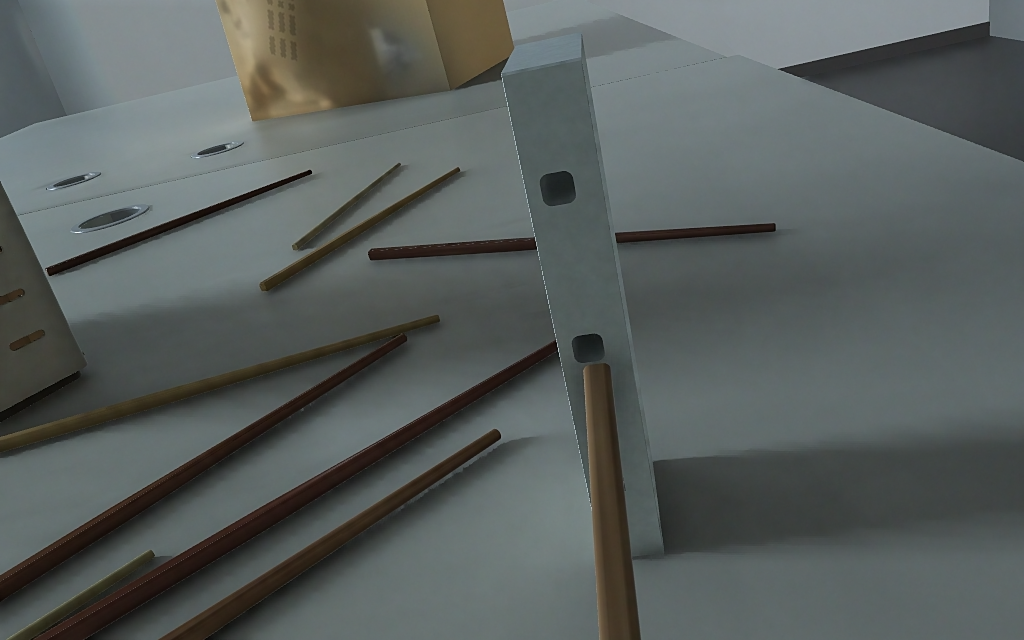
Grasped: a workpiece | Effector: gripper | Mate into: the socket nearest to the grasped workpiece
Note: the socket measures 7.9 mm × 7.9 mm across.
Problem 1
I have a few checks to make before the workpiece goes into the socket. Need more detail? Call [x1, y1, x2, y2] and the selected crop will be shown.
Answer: [510, 310, 660, 460]
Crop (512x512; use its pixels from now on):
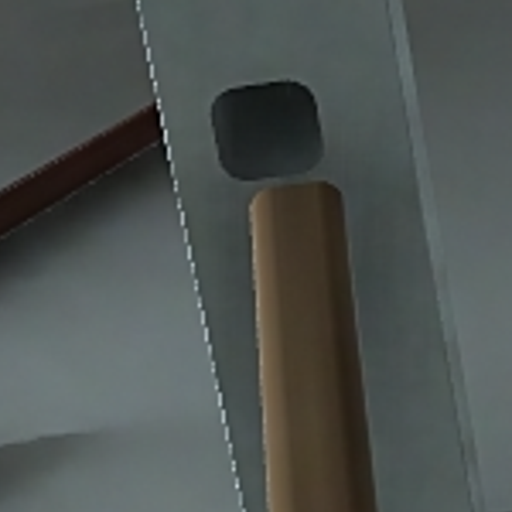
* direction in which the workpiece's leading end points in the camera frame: [0.04, -0.49, 0.87]
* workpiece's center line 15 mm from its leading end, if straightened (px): (302, 323)
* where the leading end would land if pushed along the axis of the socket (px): (298, 178)
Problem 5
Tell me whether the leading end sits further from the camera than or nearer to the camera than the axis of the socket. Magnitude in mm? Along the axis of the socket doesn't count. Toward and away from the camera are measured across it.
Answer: 4.1 mm further
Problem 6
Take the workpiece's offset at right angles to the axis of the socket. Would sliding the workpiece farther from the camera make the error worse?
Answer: Yes
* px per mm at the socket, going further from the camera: 11.9
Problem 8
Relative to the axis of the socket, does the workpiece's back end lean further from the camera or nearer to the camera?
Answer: further
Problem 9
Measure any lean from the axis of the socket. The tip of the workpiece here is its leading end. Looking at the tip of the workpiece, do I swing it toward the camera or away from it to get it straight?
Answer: Away
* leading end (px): (299, 217)
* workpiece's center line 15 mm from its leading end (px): (309, 336)
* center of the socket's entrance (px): (267, 131)
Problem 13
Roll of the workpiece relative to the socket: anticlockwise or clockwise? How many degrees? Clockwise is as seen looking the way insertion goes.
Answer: 2.3 degrees clockwise
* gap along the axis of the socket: 5.9 mm
